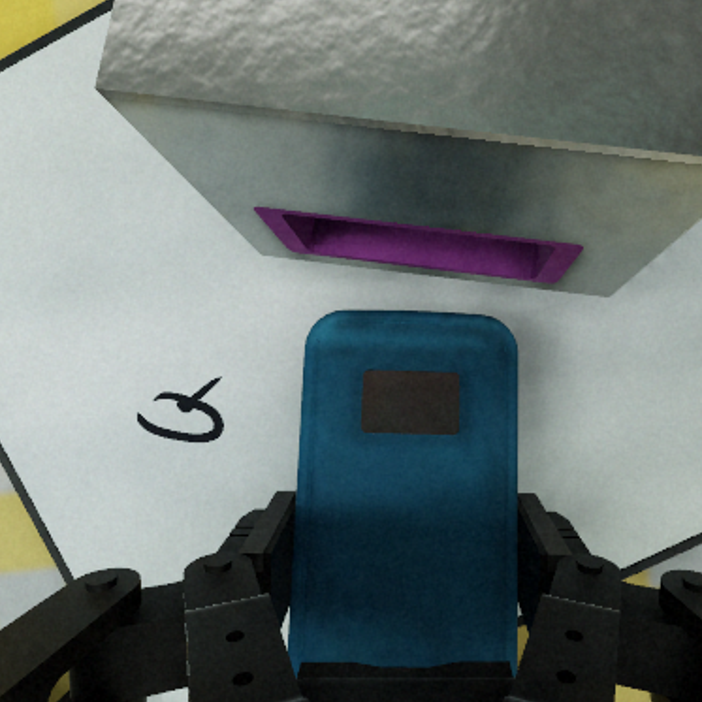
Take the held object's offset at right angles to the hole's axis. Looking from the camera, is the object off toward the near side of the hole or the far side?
Far side
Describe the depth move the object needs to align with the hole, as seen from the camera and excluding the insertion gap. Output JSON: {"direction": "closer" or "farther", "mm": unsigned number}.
{"direction": "closer", "mm": 32.9}
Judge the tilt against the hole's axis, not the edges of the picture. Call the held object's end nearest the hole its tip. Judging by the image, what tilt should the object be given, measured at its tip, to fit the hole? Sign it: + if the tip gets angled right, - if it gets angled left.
6°
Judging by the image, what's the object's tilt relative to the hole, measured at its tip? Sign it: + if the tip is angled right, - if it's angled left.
-6°
